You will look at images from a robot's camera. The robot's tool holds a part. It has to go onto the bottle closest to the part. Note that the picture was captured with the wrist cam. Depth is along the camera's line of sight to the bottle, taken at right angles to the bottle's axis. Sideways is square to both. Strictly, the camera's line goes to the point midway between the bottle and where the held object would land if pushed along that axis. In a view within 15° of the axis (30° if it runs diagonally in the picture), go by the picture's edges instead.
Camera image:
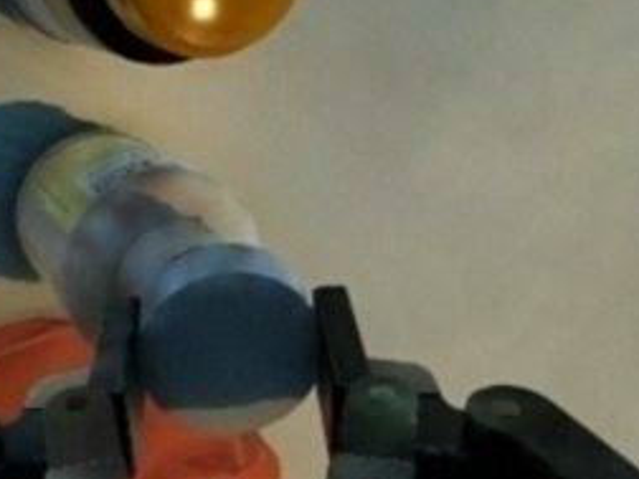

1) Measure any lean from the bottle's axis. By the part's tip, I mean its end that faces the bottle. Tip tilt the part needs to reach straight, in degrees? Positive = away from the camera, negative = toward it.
-10°
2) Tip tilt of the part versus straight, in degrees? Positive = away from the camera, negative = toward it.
+10°
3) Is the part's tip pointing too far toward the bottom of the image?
No
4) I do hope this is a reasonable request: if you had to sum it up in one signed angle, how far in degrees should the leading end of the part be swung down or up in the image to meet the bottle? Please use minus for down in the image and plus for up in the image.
-16°
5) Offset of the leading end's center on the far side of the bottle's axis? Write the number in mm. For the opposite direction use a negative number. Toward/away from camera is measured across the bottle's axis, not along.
0.0
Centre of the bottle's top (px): (204, 306)
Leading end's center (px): (224, 324)
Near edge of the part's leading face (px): (164, 266)
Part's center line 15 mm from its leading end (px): (231, 356)
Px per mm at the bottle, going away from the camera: 3.6
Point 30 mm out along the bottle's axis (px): (262, 356)
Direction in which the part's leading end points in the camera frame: [-0.04, -0.47, 0.88]
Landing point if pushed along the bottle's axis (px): (204, 307)
